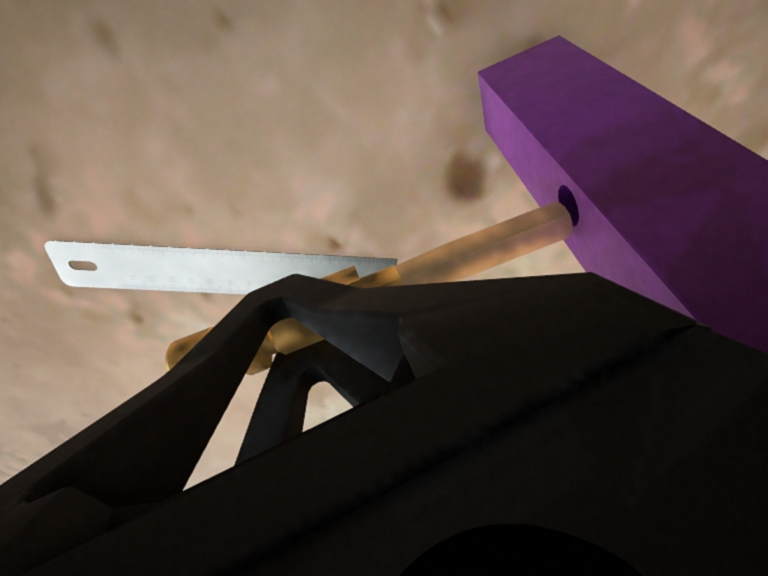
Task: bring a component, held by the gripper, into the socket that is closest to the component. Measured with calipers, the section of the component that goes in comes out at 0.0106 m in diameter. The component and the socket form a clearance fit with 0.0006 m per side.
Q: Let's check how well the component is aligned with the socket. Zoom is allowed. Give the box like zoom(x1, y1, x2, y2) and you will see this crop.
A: zoom(420, 130, 610, 320)
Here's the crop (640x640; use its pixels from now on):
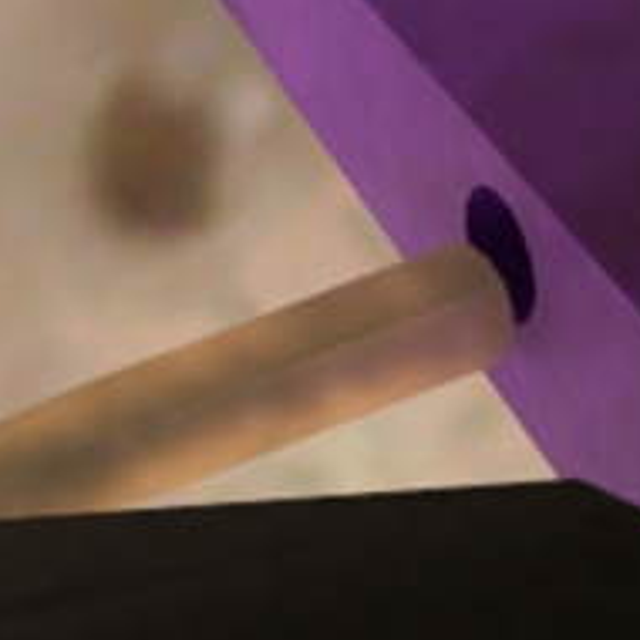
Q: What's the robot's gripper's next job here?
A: Swing the component's rear end 15° further from the camera, pivoting on its leading end. Shift the component 2.9 mm toward the top of the picture. Then guide it straight in.
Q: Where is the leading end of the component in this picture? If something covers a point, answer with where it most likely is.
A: [467, 305]
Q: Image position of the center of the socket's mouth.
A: [498, 256]
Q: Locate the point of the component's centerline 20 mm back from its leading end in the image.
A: [246, 391]
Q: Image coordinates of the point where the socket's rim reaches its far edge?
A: [473, 266]
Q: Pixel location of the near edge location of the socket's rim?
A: [527, 244]
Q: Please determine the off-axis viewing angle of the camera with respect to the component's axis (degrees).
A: 57
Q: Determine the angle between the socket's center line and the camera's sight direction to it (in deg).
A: 70
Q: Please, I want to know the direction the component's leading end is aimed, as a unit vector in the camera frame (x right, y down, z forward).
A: [0.93, -0.36, 0.06]
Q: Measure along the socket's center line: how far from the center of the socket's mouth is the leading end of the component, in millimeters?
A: 3.4 mm
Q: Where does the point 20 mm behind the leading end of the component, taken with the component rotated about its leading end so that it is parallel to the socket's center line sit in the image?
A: [227, 388]
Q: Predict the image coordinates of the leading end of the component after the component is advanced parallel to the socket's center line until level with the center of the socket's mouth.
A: [509, 290]
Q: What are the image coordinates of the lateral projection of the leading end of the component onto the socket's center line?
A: [456, 271]
